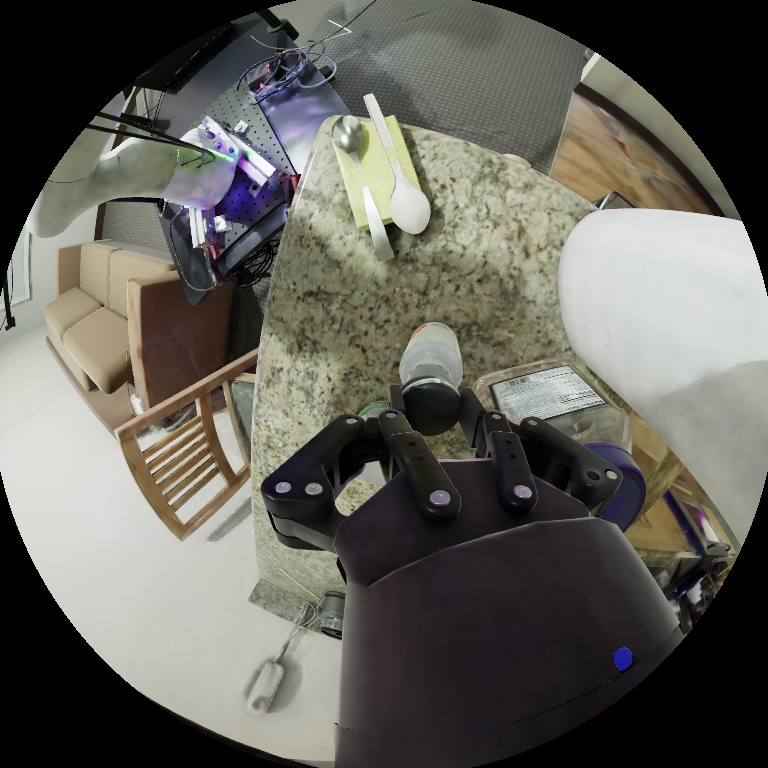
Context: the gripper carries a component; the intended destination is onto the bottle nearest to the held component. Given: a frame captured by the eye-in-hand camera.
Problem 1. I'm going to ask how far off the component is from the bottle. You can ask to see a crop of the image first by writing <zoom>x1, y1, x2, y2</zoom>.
<zoom>370, 360, 470, 460</zoom>
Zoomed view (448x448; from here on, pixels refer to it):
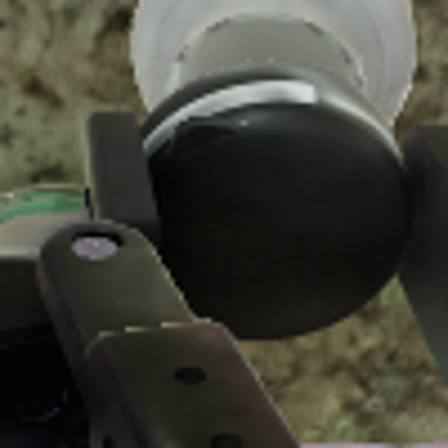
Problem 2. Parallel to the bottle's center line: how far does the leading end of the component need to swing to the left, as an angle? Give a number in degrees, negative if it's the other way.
-11
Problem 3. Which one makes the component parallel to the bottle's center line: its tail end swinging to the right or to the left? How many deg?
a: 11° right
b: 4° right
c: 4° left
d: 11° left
d
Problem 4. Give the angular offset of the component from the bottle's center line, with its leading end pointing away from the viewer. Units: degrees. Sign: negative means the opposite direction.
-9
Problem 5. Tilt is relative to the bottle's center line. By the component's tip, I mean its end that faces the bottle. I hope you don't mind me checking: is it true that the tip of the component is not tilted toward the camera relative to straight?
No
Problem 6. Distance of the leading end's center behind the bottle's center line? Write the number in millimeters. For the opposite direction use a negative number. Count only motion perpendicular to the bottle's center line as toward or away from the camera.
2.8
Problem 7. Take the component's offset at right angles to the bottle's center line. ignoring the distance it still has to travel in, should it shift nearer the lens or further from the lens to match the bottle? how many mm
nearer the lens, 2.8 mm
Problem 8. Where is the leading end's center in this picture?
[260, 177]
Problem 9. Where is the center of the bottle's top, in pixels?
[265, 107]
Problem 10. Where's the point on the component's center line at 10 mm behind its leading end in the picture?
[268, 221]
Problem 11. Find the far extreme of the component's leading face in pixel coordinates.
[242, 282]
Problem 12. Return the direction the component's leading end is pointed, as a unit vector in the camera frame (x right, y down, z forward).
[0.03, -0.55, 0.83]
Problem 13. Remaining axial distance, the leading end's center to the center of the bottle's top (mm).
18.5 mm
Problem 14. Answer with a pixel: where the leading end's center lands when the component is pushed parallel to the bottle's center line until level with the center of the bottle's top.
[267, 124]
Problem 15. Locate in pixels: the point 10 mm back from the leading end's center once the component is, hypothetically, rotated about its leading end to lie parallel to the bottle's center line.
[256, 211]
